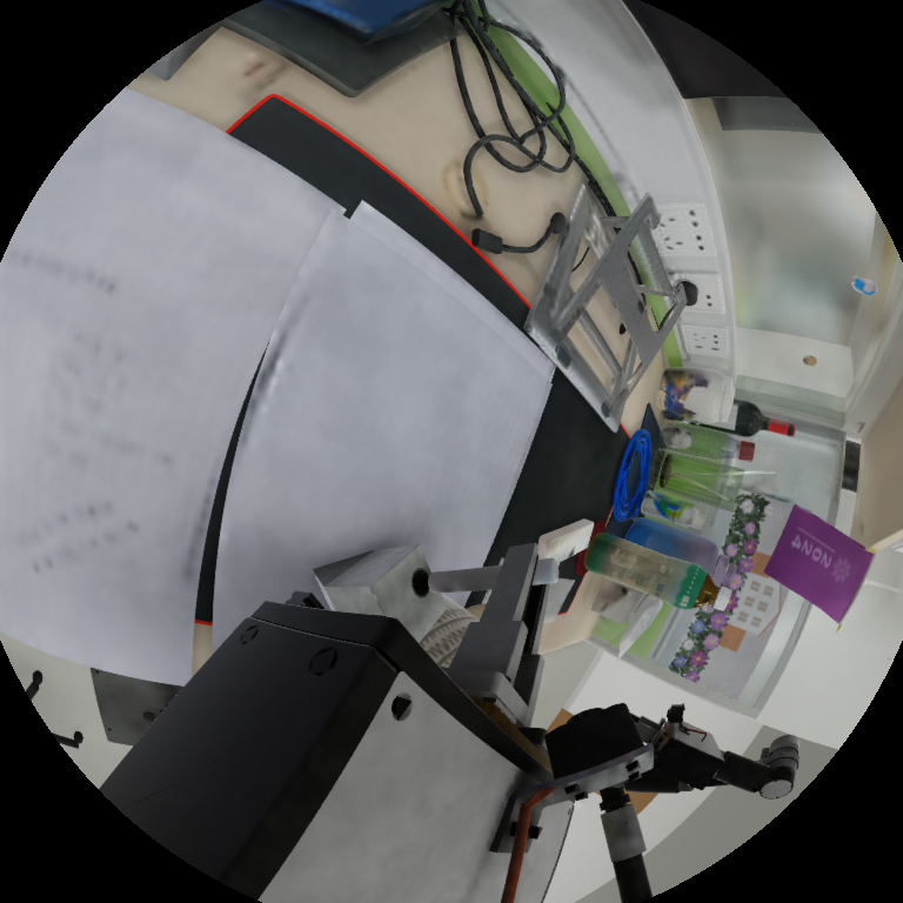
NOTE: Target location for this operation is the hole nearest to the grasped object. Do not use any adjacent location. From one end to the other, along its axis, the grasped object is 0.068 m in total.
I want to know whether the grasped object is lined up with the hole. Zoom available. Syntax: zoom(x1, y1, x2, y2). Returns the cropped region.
zoom(390, 520, 530, 660)
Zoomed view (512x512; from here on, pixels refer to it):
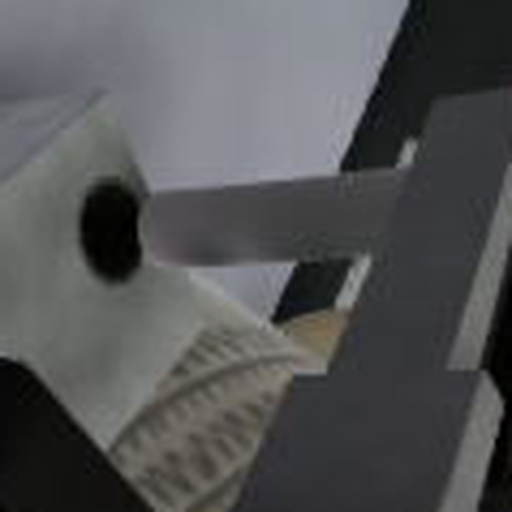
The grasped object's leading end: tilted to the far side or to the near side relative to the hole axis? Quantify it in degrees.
Near side, 1°
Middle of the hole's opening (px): x=113, y=231
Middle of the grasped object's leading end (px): x=157, y=230
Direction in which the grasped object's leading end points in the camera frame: [-0.84, 0.26, 0.47]
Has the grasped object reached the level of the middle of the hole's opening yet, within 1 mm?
No
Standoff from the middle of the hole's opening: 5.3 mm
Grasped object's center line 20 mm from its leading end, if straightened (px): x=273, y=221
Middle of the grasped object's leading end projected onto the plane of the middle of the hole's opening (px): x=129, y=232
